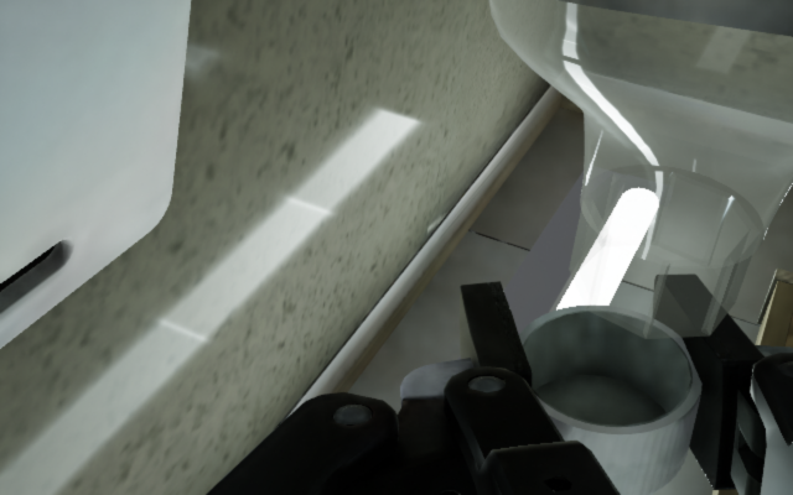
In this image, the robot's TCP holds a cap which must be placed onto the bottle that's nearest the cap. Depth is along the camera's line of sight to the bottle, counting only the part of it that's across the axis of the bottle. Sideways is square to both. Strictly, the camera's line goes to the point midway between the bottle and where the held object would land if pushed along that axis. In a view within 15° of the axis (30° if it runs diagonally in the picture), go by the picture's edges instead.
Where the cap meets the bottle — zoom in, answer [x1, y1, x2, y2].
[363, 65, 793, 495]
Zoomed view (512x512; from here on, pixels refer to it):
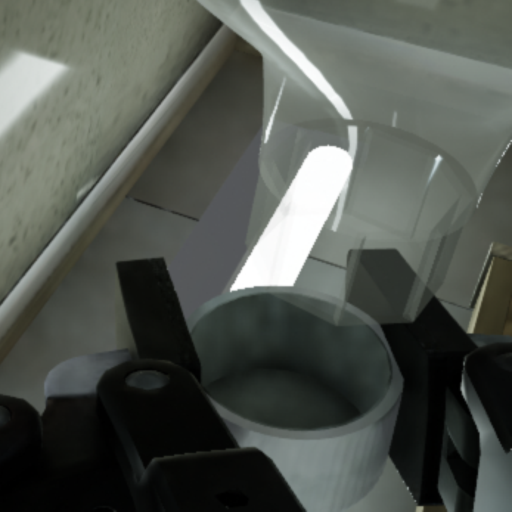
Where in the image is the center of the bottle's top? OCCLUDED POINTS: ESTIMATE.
(342, 262)
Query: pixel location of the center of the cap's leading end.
(288, 356)
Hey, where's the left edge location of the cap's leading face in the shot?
(178, 331)
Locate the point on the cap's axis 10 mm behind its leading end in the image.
(280, 408)
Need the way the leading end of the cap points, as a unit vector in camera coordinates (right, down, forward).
[-0.03, -0.81, -0.59]
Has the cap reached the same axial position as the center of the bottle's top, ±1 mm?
no
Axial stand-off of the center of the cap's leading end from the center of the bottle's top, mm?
14.3 mm
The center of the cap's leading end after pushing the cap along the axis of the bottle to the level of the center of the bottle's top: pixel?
(308, 274)
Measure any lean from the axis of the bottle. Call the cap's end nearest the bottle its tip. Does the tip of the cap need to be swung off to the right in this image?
Yes.
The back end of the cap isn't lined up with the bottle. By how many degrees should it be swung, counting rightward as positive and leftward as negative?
-5°
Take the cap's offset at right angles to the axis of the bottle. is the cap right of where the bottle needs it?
no
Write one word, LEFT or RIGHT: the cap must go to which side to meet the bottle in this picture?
RIGHT
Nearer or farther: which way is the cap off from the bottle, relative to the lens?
Nearer
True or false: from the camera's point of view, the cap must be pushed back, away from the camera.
True
